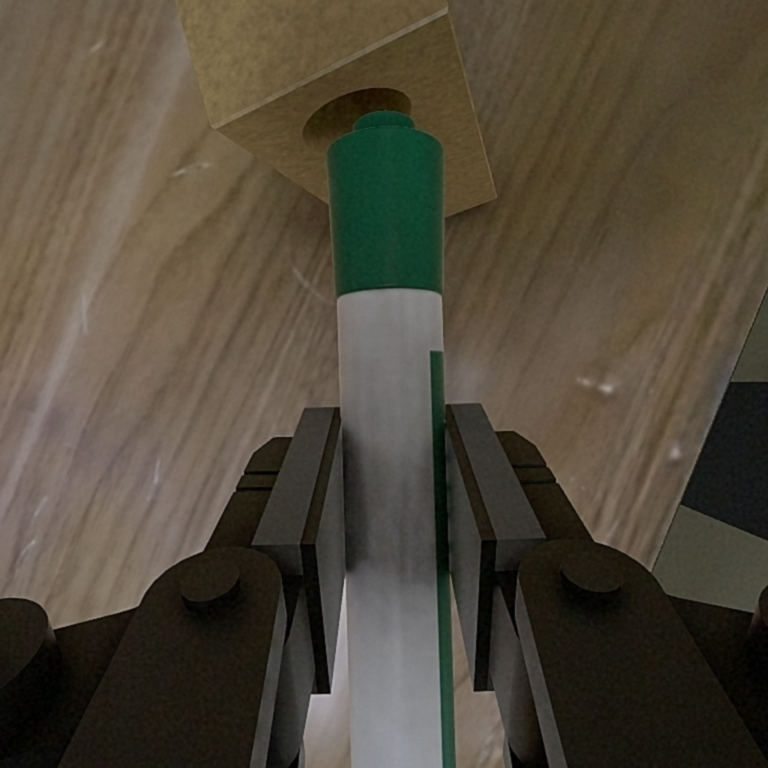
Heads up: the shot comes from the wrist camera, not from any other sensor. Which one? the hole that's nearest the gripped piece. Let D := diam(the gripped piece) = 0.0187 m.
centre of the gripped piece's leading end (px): (384, 126)
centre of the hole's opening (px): (357, 124)
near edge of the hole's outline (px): (347, 93)
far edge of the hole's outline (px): (365, 148)
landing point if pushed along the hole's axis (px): (370, 77)
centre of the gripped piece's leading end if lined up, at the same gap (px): (369, 166)
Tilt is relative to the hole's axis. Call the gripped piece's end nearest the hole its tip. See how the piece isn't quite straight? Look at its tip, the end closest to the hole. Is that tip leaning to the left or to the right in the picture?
Right
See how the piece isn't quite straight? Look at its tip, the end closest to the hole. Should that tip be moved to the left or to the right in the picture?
Left
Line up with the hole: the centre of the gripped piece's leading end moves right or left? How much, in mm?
left, 4.2 mm
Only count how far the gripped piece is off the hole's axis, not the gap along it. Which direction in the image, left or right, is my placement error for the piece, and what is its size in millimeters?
Right, 4.2 mm
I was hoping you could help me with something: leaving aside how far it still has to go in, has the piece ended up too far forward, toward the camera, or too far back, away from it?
forward
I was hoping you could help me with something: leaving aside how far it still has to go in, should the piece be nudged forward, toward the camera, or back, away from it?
back
